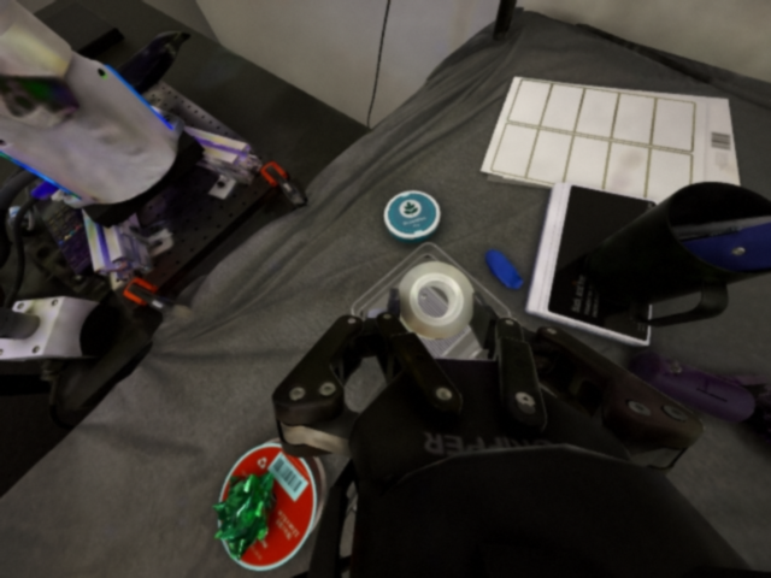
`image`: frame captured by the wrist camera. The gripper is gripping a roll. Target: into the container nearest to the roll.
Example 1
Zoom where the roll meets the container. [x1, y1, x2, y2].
[270, 160, 590, 480]
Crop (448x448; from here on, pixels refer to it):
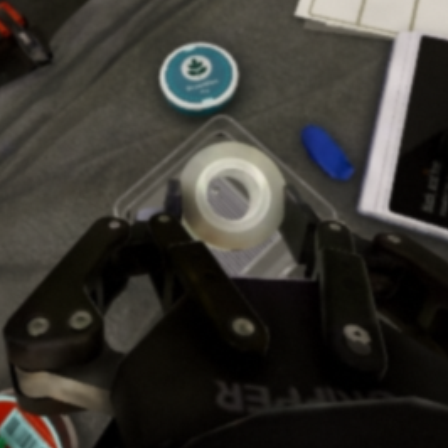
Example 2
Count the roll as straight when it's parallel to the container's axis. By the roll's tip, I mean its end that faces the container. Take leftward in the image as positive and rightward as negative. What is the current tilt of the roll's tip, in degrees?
5°
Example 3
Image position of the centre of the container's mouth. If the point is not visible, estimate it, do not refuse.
(221, 212)
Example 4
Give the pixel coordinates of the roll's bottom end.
(225, 199)
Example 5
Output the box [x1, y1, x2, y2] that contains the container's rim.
[111, 112, 340, 335]
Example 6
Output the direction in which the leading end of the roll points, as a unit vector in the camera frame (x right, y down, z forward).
[0.01, 0.22, 0.98]
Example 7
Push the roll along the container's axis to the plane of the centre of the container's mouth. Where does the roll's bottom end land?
(222, 209)
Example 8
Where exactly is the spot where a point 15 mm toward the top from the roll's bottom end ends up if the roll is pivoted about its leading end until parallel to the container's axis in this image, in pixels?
(228, 192)
